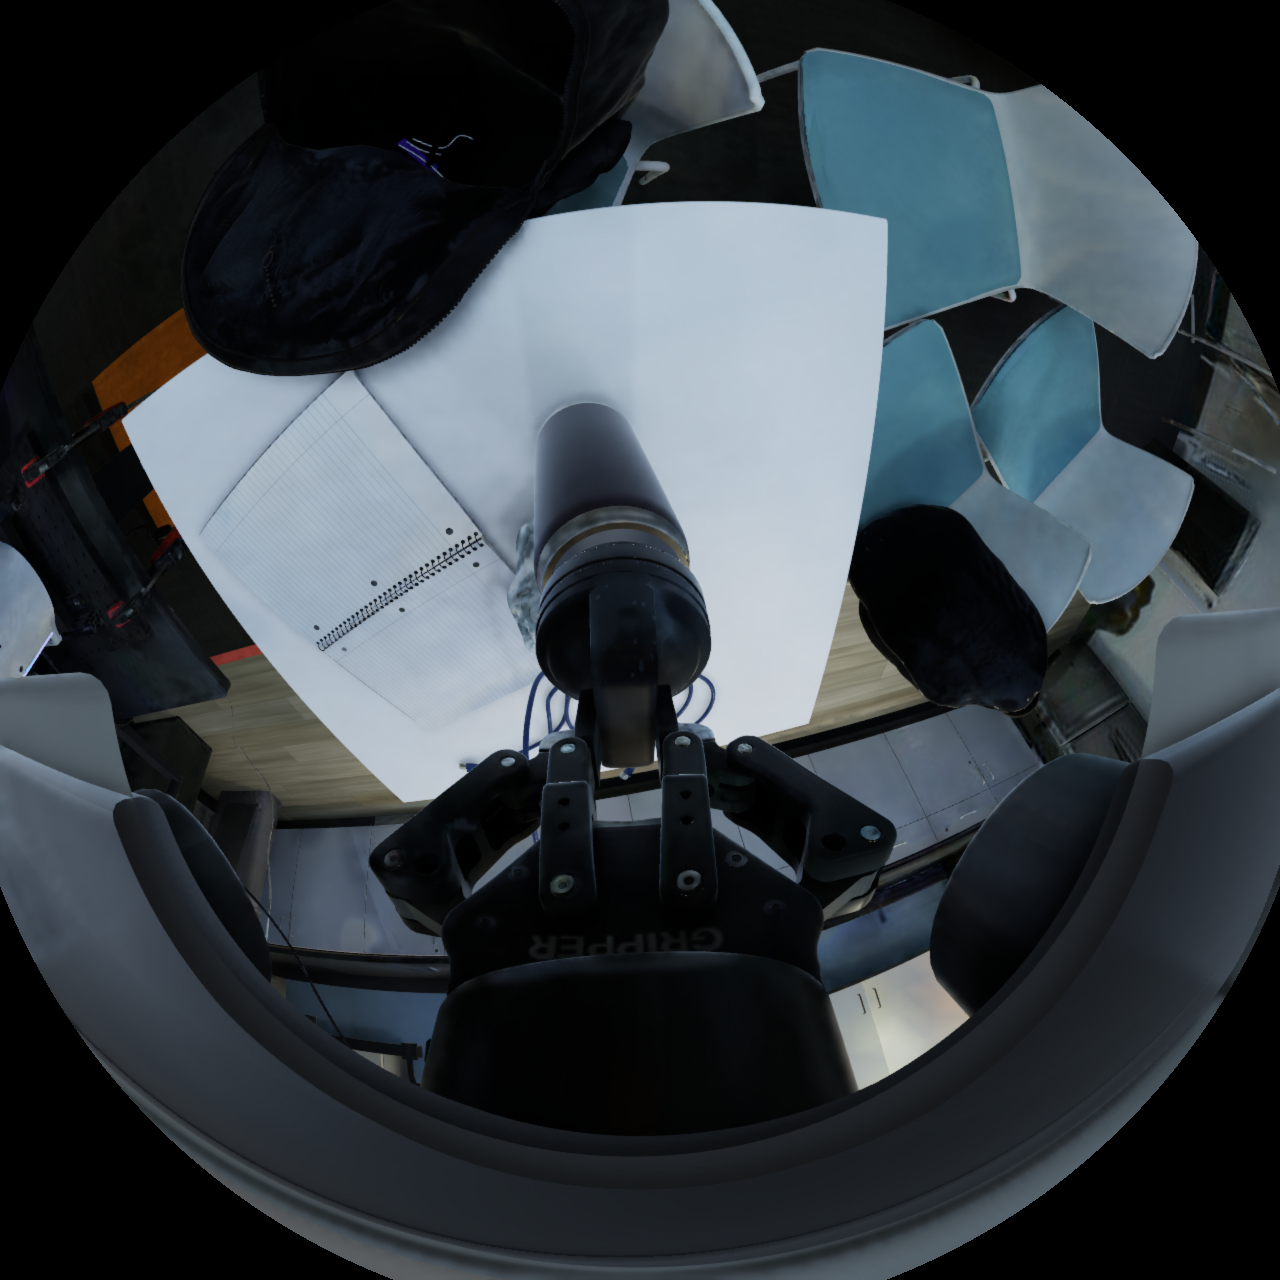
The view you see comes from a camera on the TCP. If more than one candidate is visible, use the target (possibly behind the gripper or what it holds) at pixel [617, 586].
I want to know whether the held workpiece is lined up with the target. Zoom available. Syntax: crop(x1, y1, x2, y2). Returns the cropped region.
crop(430, 360, 830, 760)
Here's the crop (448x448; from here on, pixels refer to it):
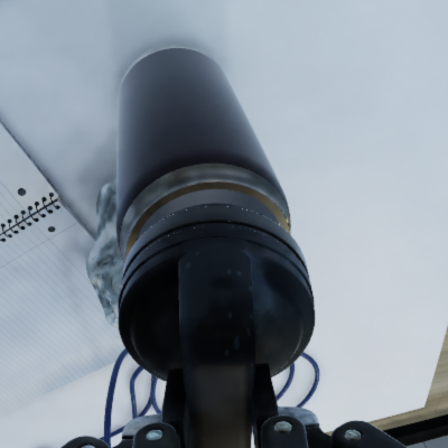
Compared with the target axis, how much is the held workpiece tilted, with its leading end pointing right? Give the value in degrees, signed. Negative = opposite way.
+7.1
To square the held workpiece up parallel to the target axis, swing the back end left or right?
Right
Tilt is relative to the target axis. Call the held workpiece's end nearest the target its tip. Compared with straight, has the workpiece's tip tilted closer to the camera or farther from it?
Farther from the camera.
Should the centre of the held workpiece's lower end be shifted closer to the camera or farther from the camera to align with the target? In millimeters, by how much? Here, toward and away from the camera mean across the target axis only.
5 mm farther
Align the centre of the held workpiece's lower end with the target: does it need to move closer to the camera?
No
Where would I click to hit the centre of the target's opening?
[209, 253]
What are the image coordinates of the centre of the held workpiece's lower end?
[214, 271]
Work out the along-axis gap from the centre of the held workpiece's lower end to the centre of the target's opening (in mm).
19
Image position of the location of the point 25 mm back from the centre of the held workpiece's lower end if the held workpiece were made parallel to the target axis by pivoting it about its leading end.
[224, 311]
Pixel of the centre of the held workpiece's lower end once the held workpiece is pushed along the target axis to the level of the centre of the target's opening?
[208, 245]
